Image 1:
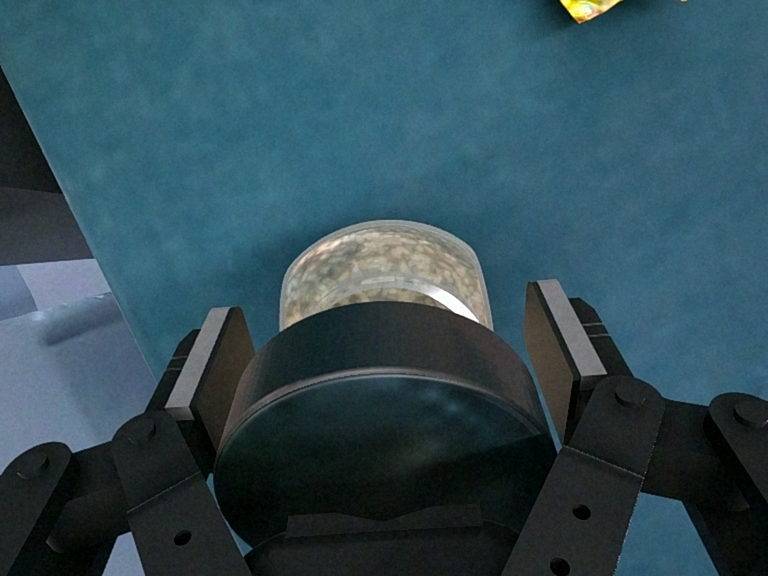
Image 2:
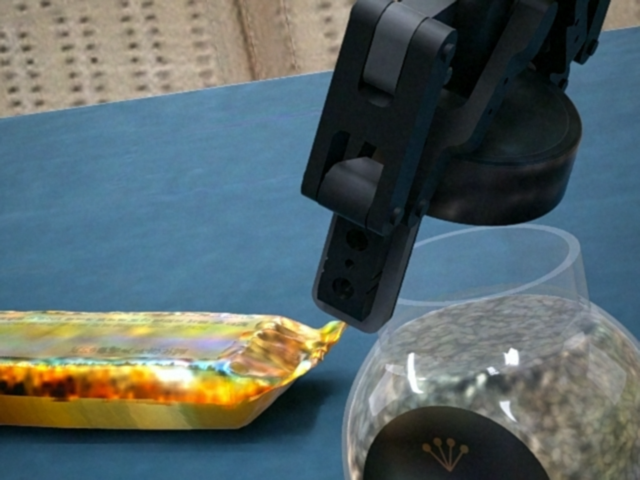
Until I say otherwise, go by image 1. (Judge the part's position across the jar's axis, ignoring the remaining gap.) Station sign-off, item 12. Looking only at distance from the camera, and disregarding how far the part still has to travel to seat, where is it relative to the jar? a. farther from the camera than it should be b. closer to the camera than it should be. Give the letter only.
b
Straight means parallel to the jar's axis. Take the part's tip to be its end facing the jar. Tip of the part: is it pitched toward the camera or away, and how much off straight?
Toward, 27°
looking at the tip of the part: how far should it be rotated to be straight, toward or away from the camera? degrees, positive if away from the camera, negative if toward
+27°
